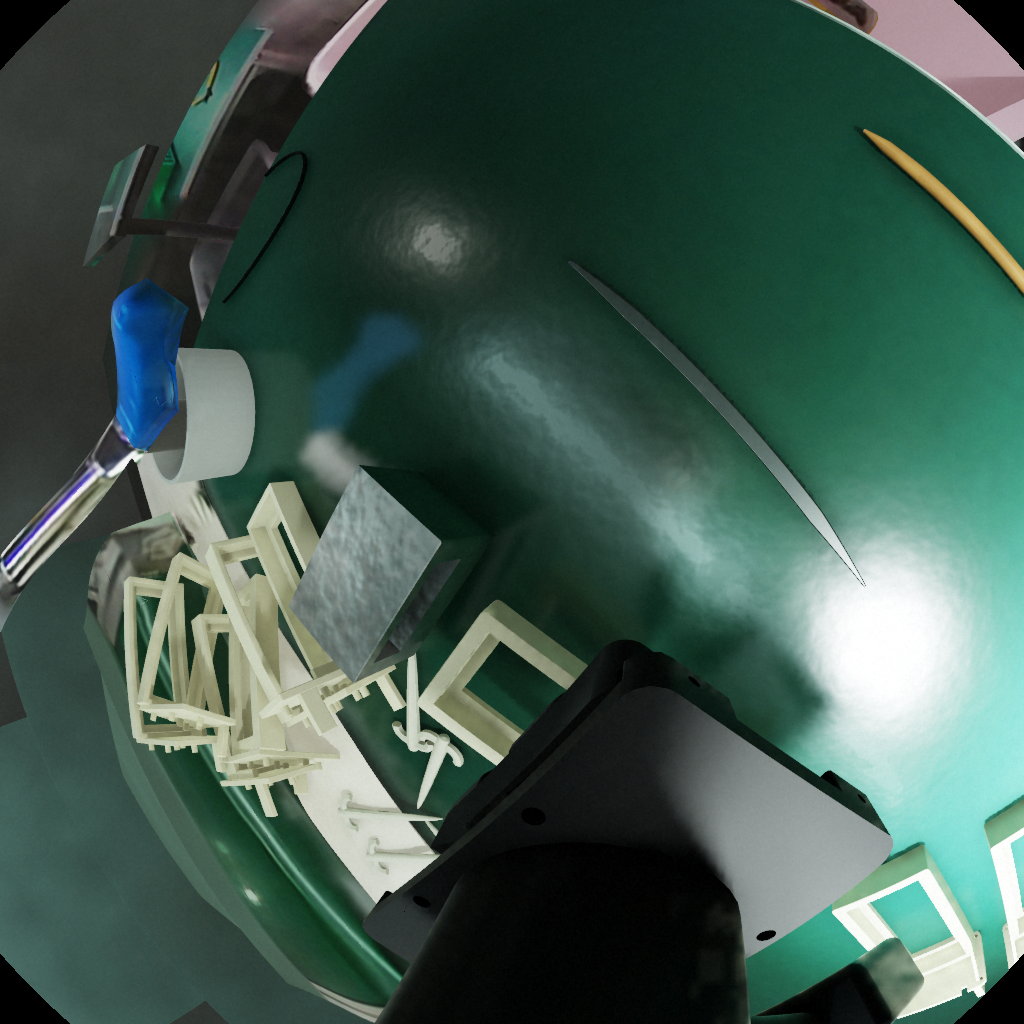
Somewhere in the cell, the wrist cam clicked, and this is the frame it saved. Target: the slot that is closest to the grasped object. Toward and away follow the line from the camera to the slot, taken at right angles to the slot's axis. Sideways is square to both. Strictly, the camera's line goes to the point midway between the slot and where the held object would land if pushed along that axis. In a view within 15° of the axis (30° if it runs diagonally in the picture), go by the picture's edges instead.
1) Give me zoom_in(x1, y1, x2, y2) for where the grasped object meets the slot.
zoom_in(310, 520, 580, 790)
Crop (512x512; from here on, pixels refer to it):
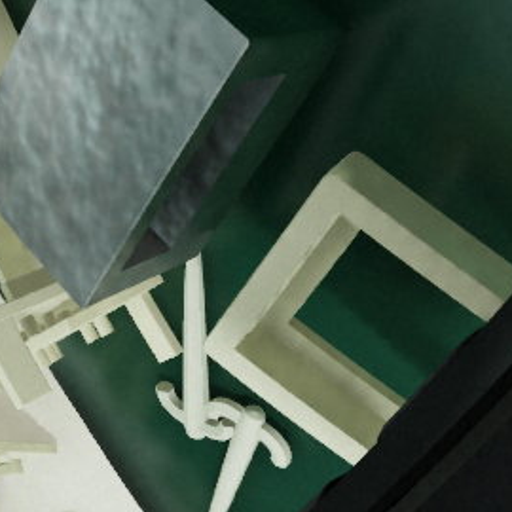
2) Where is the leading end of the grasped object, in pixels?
(274, 251)
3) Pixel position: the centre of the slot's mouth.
(200, 175)
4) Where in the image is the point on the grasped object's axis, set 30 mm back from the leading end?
(391, 340)
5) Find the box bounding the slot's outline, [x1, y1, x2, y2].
[119, 73, 287, 272]
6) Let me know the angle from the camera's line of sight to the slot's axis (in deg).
71.6 degrees
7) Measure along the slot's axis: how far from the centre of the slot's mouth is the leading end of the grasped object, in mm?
23 mm
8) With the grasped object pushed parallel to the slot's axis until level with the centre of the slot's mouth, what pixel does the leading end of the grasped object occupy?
(198, 178)
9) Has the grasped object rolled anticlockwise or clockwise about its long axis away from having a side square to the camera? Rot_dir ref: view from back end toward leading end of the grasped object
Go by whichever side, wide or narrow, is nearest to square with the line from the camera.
Anticlockwise
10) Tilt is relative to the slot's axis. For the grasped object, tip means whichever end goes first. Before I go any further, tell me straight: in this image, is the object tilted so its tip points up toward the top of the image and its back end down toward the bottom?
No
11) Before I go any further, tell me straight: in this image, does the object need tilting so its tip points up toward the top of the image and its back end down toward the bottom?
Yes
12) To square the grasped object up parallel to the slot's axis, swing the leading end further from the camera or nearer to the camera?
Further
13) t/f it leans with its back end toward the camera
false
